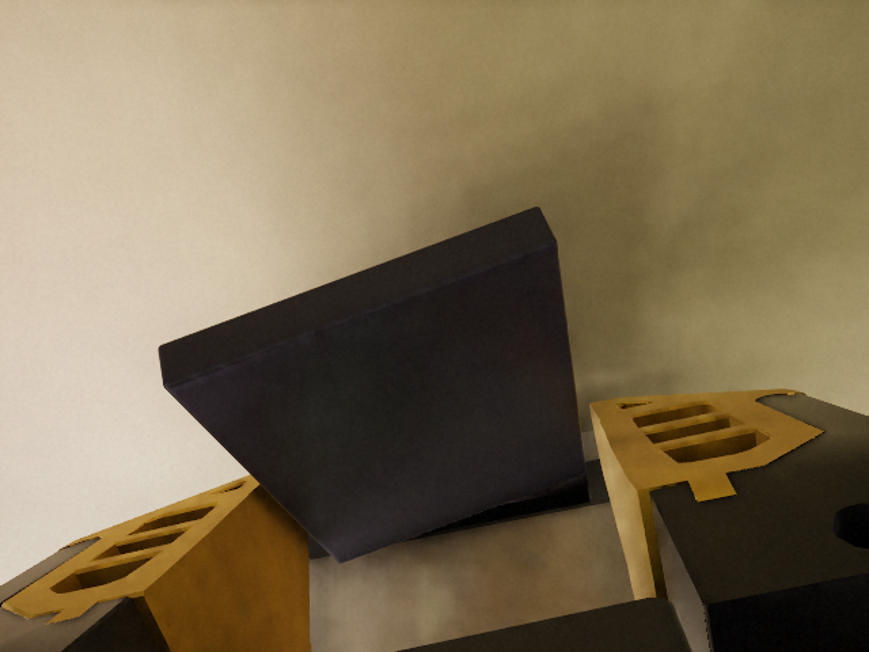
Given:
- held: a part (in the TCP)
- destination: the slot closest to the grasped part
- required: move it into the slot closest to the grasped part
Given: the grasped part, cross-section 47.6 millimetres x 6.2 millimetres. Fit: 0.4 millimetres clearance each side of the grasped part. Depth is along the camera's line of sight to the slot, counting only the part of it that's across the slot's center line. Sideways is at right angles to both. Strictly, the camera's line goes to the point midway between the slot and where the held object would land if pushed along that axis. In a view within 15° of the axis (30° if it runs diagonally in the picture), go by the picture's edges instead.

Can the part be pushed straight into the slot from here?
Not yet. Roll the part 9.8° clockwise, as seen from its tail end. Then guide it straight in.
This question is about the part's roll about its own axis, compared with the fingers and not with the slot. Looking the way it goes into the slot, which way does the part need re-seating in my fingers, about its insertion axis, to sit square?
Clockwise
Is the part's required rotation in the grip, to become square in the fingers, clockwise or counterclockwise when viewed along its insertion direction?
Clockwise
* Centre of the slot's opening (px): [458, 508]
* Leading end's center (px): [458, 504]
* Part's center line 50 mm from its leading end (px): [395, 378]
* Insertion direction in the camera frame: [0.20, 0.50, 0.84]
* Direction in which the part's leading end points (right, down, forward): [0.19, 0.51, 0.84]
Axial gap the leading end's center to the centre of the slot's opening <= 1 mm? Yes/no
No
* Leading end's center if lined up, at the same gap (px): [455, 503]
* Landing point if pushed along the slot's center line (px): [460, 509]
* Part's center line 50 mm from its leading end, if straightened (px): [392, 380]
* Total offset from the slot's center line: 0.5 mm
